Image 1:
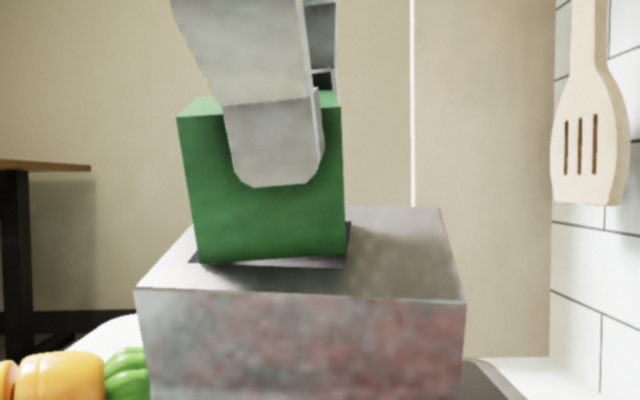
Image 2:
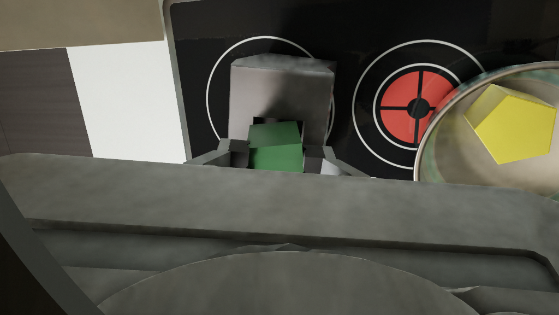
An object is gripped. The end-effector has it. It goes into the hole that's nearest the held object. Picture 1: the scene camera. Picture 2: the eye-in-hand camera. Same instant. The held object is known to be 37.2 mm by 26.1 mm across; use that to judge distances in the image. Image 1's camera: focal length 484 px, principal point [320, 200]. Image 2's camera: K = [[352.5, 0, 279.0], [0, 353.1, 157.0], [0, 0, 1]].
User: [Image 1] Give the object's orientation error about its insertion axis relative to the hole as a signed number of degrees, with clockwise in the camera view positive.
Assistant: -10.2°
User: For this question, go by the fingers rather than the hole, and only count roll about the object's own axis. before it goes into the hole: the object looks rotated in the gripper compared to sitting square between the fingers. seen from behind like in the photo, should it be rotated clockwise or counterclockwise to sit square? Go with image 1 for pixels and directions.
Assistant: clockwise
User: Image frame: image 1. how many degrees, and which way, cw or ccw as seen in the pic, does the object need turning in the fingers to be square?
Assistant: 10.3° cw
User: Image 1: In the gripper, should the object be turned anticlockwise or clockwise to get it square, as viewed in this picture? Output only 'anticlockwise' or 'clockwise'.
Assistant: clockwise
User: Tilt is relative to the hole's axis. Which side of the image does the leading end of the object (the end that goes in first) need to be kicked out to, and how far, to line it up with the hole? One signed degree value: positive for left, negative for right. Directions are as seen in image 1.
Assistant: 1.6°
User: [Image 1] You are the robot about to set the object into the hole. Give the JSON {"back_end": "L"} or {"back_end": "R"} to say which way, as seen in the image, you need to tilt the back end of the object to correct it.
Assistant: {"back_end": "R"}
